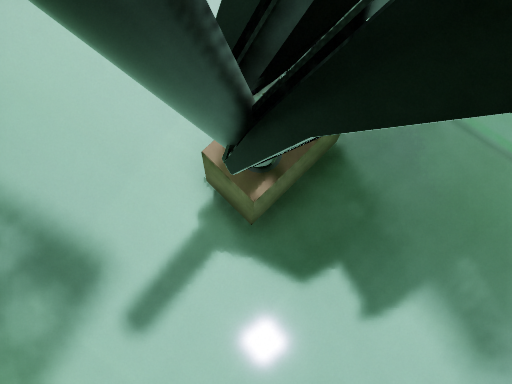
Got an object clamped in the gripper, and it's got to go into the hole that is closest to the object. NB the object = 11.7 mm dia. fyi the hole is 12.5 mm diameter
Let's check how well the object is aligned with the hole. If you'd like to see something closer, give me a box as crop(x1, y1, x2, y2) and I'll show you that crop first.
crop(200, 100, 300, 200)
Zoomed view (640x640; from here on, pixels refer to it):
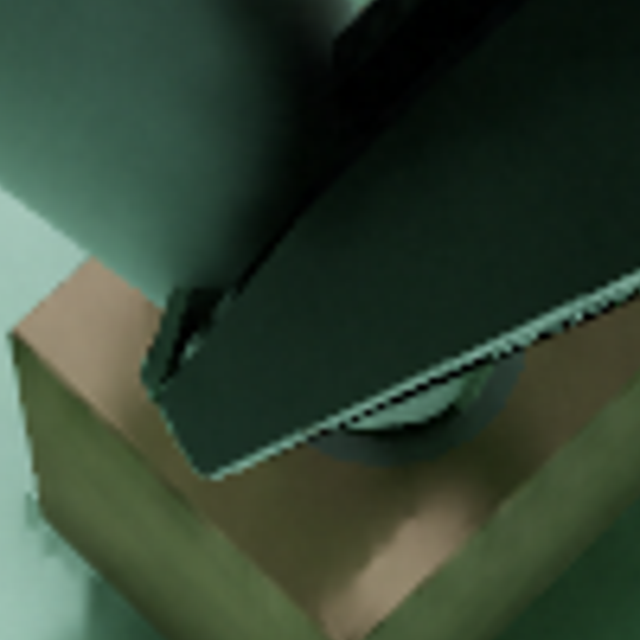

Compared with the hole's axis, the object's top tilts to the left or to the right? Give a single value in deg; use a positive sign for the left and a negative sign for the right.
5

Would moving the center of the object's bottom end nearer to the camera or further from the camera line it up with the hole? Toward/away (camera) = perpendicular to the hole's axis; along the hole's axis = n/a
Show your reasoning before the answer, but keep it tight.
Lower end at (402, 352), hole at (384, 329)
Gap along the axis ≈ 1.2 mm
Pushed straight in, it lands at (401, 360)
Its miss has a component of 28.3 px nearer to the camera
Scale that way ≈ 17.43 px/mm
Offset = 28.3 / 17.43 = 1.6 mm
Answer: Further

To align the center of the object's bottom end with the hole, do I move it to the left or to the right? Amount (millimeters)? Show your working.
Lower end at (402, 352), hole at (384, 329)
Gap along the axis ≈ 1.2 mm
Pushed straight in, it lands at (401, 360)
Its miss has a component of 20.6 px to the right
Scale that way ≈ 18.38 px/mm
Offset = 20.6 / 18.38 = 1.1 mm
Answer: 1.1 mm left

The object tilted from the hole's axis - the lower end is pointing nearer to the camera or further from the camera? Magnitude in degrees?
14° further
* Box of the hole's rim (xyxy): [269, 221, 498, 438]
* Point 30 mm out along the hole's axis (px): (409, 118)
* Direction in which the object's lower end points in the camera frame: [0.09, 0.03, 1.00]
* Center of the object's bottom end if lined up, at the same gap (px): (385, 322)
